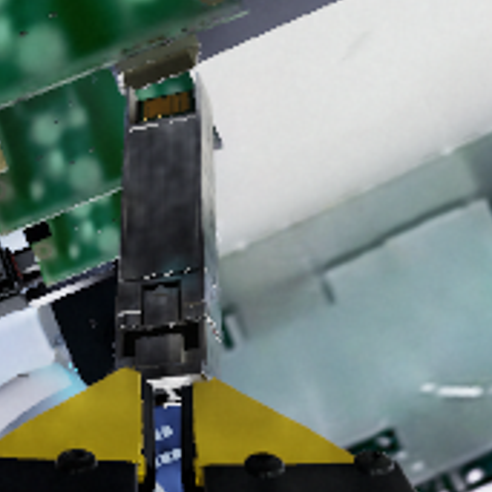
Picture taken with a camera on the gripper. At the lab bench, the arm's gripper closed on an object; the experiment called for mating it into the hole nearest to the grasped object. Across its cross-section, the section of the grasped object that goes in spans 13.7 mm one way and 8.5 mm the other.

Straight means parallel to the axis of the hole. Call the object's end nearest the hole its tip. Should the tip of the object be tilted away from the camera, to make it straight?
No
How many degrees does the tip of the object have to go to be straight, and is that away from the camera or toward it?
24°, toward the camera
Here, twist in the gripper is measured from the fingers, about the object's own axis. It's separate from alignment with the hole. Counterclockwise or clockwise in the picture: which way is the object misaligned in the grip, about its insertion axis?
counterclockwise
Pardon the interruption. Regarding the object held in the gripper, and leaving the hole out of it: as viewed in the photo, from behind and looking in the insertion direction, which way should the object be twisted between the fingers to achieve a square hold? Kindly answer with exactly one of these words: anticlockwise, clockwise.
clockwise
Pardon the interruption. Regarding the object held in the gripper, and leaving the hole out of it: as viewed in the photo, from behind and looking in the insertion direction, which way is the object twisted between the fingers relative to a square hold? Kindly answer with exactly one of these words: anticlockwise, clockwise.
anticlockwise
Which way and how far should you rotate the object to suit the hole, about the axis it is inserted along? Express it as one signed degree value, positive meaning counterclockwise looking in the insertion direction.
-12°
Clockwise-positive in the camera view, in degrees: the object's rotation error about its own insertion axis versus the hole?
-12°
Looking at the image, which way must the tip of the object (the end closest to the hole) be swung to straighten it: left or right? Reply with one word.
left
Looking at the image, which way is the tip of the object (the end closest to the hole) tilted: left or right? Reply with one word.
right
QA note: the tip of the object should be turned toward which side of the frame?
Left
